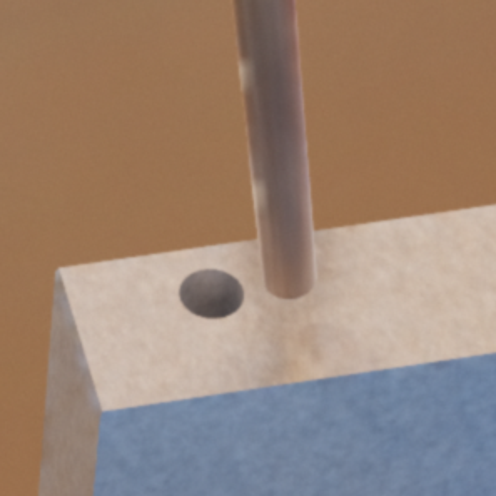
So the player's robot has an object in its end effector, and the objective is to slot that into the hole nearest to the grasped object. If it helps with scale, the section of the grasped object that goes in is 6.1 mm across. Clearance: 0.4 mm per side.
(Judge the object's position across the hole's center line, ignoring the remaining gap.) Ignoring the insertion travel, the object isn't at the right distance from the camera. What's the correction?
Move it farther from the camera.

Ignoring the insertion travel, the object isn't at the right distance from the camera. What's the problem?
It's too close to the camera.

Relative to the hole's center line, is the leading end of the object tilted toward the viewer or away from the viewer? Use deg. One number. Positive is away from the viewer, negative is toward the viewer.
7

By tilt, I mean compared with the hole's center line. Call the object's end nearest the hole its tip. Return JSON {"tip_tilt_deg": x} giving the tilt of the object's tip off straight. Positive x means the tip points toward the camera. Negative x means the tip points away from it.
{"tip_tilt_deg": -7}

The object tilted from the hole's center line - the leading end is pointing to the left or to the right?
right

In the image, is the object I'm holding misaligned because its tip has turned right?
Yes

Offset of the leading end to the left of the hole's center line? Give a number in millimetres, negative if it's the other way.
-8.1

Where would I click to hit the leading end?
(290, 283)

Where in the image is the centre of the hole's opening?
(211, 293)

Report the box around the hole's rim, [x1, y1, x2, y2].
[179, 268, 244, 318]

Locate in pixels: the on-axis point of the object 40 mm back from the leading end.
(268, 58)

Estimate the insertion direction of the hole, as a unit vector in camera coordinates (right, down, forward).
[-0.07, 0.65, 0.75]

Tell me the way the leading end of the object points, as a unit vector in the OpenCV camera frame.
[0.06, 0.57, 0.82]

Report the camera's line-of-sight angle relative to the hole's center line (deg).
41°

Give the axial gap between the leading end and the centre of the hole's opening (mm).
4.4 mm
